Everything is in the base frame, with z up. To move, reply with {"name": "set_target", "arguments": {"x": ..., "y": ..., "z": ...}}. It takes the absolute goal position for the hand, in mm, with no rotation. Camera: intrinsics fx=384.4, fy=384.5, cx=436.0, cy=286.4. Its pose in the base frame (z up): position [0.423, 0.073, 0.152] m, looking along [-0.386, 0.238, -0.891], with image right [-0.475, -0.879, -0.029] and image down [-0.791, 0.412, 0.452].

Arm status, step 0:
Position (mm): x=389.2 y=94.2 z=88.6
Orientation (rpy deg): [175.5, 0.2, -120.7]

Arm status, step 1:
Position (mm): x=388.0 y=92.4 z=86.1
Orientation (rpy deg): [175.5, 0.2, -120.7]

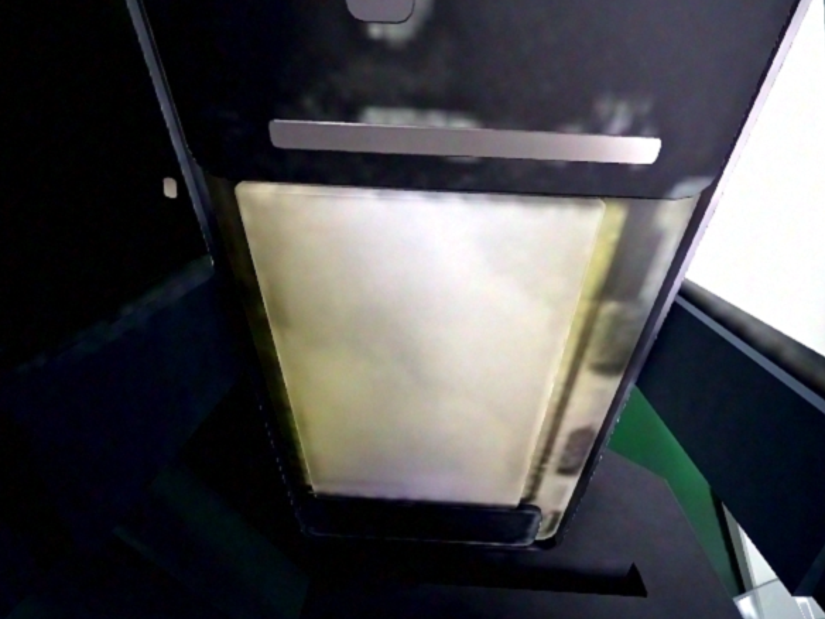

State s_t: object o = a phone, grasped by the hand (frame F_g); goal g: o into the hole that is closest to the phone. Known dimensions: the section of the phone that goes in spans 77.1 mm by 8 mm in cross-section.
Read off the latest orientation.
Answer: [175.5, 0.2, -120.7]

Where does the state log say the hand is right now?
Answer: x=388.0 y=92.4 z=86.1

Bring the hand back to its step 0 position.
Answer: {"name": "set_target", "arguments": {"x": 389.2, "y": 94.2, "z": 88.6}}
